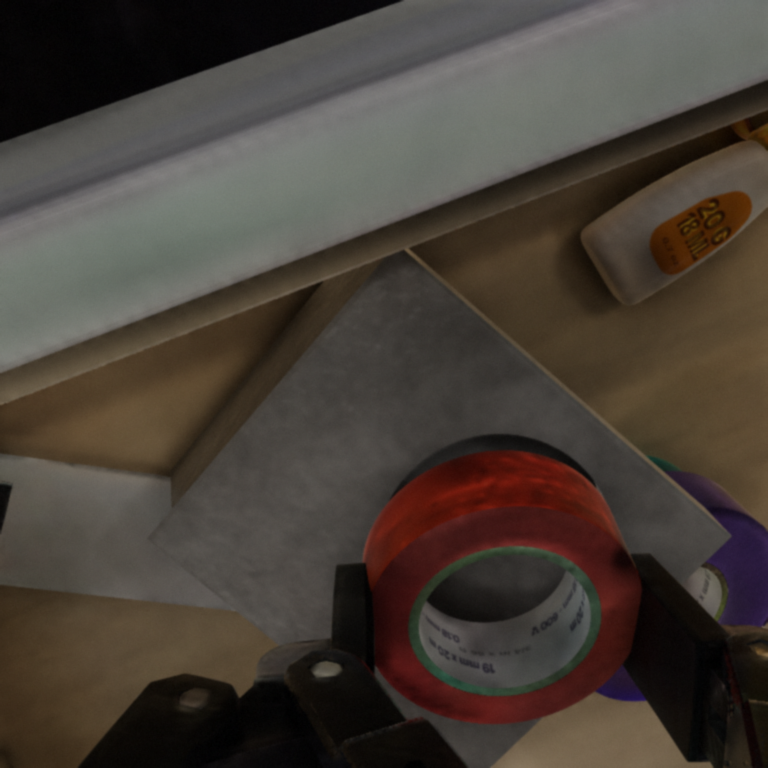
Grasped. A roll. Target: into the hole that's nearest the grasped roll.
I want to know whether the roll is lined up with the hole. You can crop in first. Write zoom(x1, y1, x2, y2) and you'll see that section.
zoom(200, 310, 650, 760)
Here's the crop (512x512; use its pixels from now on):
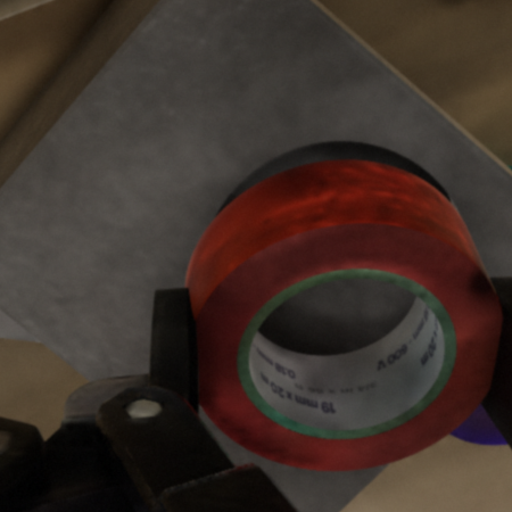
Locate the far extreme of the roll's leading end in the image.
(347, 395)
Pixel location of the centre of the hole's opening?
(335, 268)
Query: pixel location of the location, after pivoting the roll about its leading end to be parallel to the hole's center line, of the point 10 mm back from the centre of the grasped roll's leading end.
(333, 308)
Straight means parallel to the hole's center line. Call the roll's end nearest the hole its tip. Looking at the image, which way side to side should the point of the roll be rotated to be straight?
Right
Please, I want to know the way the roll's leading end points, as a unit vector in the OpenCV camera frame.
[-0.04, -0.40, 0.91]
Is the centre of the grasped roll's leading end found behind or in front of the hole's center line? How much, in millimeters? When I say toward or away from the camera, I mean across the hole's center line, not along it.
in front, 4.7 mm
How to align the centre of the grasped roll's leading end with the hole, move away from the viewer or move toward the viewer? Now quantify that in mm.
away, 4.7 mm
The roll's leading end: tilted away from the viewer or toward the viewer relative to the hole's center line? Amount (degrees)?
toward, 13.3 degrees
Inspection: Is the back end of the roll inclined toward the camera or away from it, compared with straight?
The back end is inclined 13.3° away from the camera.
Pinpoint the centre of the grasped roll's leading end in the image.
(329, 284)
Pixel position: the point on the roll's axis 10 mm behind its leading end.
(339, 319)
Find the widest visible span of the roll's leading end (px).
293 px
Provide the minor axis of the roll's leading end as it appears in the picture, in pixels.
234 px
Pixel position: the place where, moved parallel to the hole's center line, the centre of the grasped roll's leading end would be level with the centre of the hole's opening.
(323, 247)
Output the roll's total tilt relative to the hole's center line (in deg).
13.8 degrees
